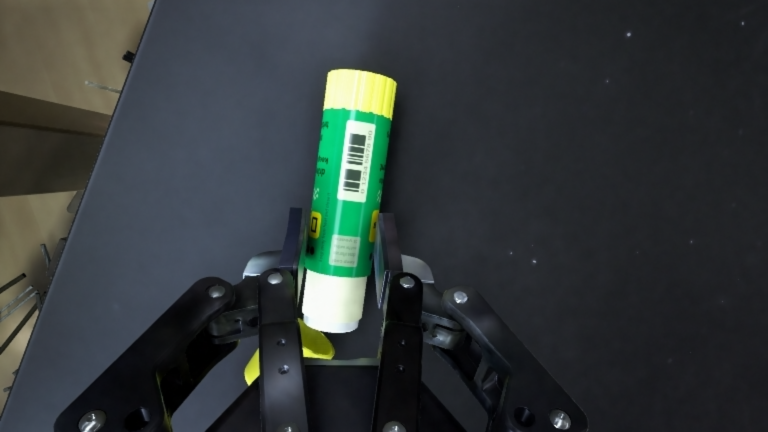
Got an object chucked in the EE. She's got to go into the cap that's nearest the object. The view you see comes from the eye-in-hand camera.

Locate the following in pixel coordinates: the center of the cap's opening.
(307, 335)
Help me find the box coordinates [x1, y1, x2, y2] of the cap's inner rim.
[281, 316, 331, 354]
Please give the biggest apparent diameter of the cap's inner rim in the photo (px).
59 px
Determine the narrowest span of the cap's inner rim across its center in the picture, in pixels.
21 px
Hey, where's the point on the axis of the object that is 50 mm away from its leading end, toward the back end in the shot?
(344, 214)
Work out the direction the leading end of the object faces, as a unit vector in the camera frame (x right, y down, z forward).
[-0.14, 0.99, 0.07]
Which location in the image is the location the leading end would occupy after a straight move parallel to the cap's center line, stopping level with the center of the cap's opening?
(316, 344)
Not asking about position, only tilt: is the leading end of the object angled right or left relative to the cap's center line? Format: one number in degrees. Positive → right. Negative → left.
27
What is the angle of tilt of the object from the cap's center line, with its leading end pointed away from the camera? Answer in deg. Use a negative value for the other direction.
3
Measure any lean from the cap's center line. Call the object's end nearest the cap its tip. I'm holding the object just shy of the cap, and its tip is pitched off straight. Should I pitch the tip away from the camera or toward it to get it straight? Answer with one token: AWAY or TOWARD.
TOWARD
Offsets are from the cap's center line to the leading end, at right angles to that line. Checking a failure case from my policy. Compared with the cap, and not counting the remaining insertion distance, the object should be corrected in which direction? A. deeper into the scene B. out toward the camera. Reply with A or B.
A
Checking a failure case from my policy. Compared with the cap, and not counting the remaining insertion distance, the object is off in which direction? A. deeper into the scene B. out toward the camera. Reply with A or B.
B
